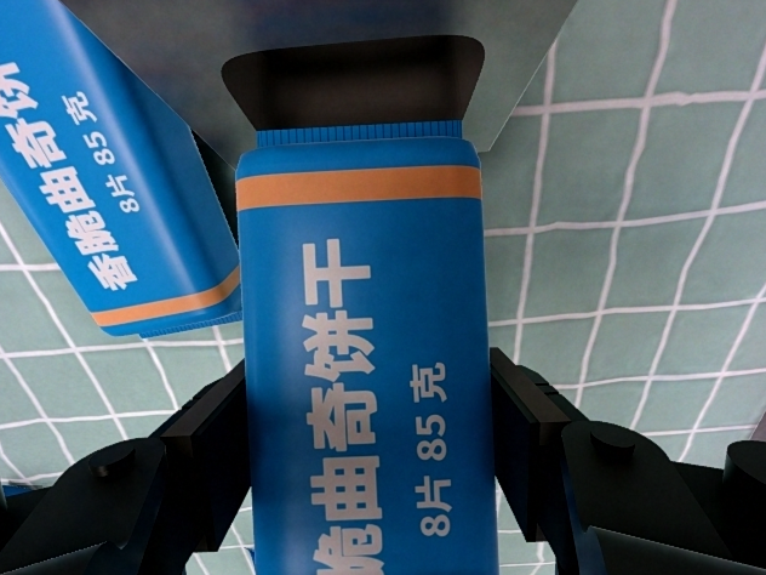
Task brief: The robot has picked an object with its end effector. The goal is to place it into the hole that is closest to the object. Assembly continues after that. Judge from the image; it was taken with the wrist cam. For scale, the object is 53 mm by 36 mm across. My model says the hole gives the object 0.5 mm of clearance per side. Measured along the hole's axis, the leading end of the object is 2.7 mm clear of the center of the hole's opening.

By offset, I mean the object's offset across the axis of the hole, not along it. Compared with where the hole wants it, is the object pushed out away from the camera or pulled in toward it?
Pushed out
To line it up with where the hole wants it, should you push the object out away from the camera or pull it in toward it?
Pull in
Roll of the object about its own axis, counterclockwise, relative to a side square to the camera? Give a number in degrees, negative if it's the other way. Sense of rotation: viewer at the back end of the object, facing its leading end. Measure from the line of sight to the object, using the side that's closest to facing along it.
3
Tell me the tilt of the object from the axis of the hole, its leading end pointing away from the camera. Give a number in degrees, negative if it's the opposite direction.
-6
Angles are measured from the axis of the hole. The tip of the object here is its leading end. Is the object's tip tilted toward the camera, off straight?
Yes.
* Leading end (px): [358, 126]
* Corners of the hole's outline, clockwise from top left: [202, 55], [497, 28], [456, 138], [272, 154]
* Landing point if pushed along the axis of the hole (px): [357, 115]
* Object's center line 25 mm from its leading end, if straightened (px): [366, 224]
